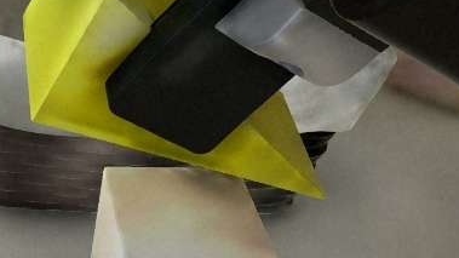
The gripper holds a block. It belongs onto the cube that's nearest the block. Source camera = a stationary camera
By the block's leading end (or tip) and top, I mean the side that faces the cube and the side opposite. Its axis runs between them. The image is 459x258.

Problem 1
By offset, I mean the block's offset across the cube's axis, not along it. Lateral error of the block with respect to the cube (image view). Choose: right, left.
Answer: Left
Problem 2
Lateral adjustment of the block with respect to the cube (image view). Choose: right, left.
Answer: Right
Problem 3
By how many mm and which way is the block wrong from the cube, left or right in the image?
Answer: 6.9 mm left
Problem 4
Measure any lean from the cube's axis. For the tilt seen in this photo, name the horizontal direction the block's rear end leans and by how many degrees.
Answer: Right, 20°
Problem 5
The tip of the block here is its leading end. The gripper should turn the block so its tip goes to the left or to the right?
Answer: So the tip goes to the right.
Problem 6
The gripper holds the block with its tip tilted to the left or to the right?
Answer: The tip is tilted to the left.
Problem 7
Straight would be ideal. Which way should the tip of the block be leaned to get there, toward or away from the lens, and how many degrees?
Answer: Toward the lens, 2°
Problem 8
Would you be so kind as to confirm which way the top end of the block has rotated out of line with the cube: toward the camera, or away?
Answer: Toward
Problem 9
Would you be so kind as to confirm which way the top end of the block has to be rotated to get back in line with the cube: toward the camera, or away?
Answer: Away
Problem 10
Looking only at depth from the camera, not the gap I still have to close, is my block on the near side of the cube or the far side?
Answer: It's on the far side.
